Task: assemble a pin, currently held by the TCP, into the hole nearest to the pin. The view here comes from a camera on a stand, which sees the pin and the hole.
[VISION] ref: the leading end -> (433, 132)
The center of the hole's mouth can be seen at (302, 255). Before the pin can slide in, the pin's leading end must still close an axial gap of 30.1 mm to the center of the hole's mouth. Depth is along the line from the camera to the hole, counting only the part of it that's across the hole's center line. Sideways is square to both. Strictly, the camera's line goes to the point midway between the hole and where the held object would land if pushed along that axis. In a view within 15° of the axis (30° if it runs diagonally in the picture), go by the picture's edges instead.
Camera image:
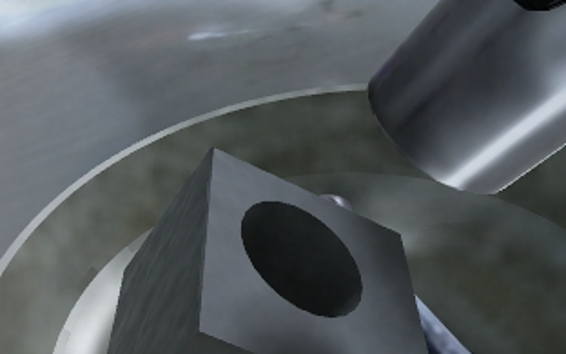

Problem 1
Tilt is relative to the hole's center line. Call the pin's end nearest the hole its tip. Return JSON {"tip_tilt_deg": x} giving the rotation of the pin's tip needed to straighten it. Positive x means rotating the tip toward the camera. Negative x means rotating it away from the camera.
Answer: {"tip_tilt_deg": 4}

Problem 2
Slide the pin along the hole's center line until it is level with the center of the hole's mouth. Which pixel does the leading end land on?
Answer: (301, 254)

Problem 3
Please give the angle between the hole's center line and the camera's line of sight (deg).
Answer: 56 degrees

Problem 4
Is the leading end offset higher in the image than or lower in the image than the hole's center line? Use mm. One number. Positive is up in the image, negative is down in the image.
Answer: 0.4

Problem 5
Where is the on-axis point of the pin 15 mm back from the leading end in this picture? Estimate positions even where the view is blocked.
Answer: (530, 46)

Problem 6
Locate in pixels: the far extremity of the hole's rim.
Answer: (331, 229)

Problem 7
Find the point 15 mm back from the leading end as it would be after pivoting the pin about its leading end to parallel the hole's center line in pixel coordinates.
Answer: (530, 43)

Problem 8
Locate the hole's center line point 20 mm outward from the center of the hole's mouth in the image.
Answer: (383, 182)

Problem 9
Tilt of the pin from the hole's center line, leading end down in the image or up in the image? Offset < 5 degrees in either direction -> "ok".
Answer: ok
